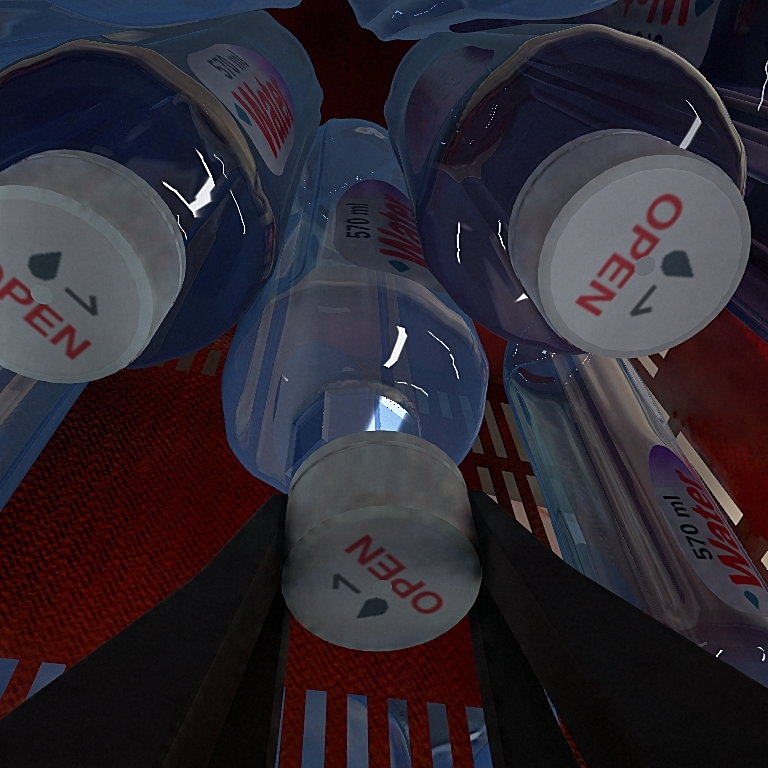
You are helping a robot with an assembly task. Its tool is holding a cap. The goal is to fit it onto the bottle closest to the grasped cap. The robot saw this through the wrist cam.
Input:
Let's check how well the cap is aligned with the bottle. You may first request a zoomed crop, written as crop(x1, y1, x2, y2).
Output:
crop(230, 380, 540, 690)
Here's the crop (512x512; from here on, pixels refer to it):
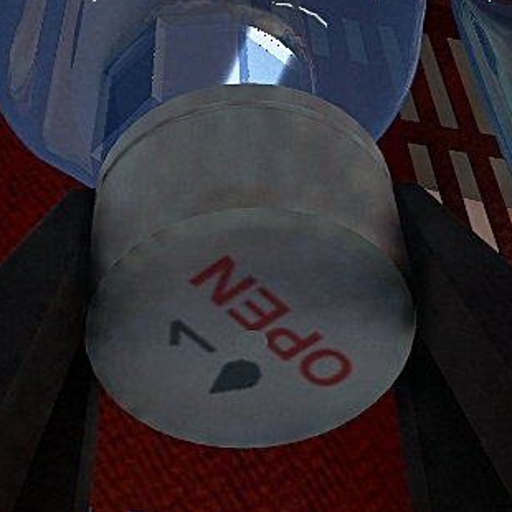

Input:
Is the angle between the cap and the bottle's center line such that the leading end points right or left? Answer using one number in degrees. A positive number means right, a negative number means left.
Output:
-0.2

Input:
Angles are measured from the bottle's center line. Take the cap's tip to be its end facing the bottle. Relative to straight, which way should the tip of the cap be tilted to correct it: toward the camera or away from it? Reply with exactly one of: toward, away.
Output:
toward

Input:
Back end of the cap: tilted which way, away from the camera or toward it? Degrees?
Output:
Toward the camera, 2.4°

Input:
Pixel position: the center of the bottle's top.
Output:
[208, 184]

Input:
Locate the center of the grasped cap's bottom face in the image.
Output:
[243, 205]

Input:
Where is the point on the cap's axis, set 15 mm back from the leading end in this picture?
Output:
[249, 306]

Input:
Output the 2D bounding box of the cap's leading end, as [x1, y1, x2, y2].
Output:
[94, 80, 391, 314]

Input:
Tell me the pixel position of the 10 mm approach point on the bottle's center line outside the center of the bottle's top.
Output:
[208, 248]

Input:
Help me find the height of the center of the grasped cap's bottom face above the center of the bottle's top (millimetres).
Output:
3 mm

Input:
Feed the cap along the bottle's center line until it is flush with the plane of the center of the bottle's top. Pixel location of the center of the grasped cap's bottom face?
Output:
[242, 184]

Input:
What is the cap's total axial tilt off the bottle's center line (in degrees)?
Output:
2.4°
